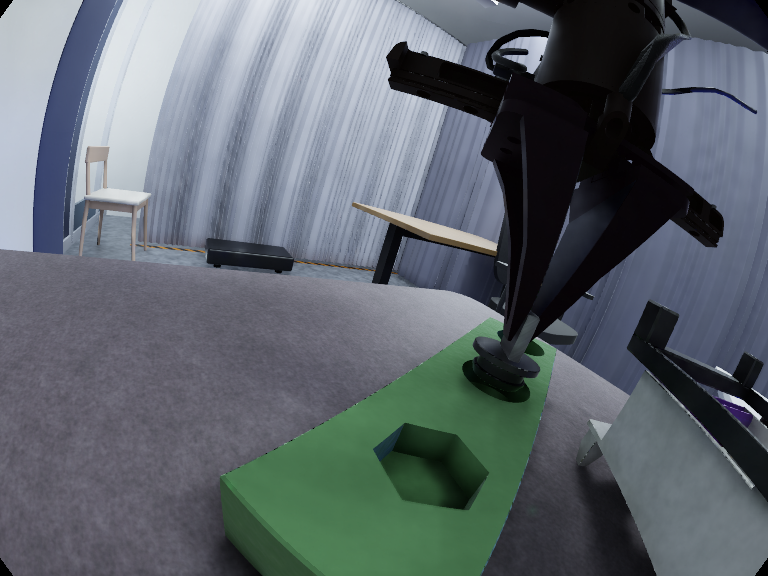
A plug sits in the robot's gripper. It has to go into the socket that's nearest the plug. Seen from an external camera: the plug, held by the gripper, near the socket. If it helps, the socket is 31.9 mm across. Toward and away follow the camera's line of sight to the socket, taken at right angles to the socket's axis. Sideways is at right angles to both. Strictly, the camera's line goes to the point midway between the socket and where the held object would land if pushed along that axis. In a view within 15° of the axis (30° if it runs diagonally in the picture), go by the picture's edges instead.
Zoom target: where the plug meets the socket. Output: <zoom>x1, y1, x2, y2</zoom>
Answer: <zoom>430, 300, 560, 430</zoom>
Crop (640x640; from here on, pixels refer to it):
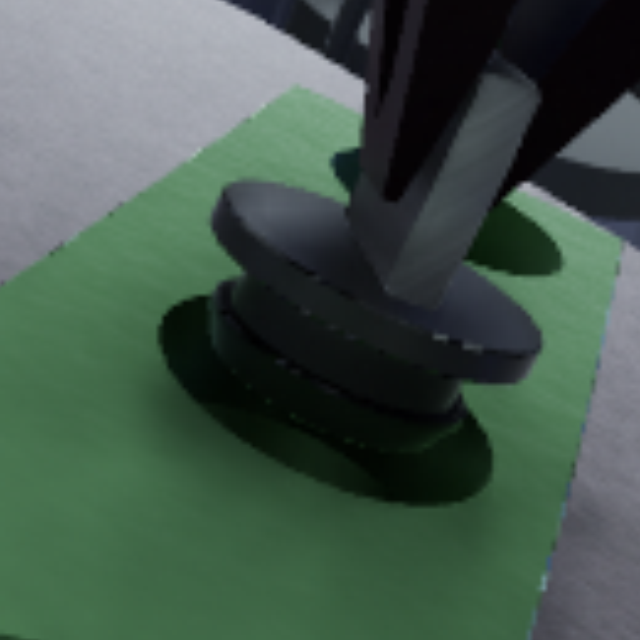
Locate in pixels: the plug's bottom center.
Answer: (321, 386)
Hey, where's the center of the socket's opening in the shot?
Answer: (329, 392)
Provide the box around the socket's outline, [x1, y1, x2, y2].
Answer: [158, 293, 493, 505]
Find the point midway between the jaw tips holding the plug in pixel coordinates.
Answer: (415, 202)
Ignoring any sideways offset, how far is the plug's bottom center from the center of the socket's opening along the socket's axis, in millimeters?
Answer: 1.2 mm
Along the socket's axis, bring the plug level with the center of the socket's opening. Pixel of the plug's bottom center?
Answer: (315, 398)
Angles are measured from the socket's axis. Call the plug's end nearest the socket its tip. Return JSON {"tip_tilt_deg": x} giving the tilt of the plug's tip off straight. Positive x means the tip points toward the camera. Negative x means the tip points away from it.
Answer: {"tip_tilt_deg": 6}
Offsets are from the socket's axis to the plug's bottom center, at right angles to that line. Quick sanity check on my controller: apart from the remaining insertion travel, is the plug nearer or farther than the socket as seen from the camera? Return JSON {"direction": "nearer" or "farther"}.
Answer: {"direction": "nearer"}
